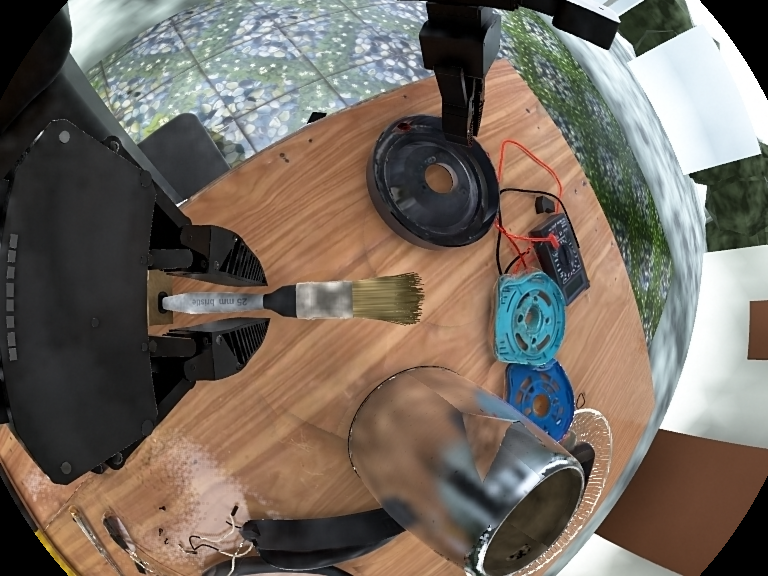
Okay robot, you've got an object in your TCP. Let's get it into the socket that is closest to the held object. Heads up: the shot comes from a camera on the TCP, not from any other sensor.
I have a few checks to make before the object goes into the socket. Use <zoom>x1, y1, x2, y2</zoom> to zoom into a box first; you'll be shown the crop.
<zoom>120, 250, 220, 350</zoom>
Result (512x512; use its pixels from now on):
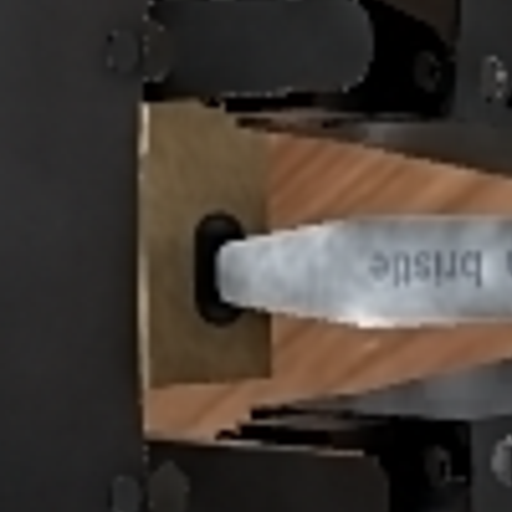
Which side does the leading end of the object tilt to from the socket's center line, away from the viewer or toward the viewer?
Toward
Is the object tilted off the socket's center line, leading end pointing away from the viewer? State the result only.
No
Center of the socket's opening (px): (220, 269)
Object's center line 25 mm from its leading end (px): (341, 271)
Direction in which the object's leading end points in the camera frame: [-1.00, 0.03, 0.09]
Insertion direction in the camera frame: [-0.98, 0.05, 0.20]
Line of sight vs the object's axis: 42.1 degrees
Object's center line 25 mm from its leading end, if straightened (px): (328, 269)
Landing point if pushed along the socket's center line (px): (220, 273)
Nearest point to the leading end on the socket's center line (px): (230, 268)
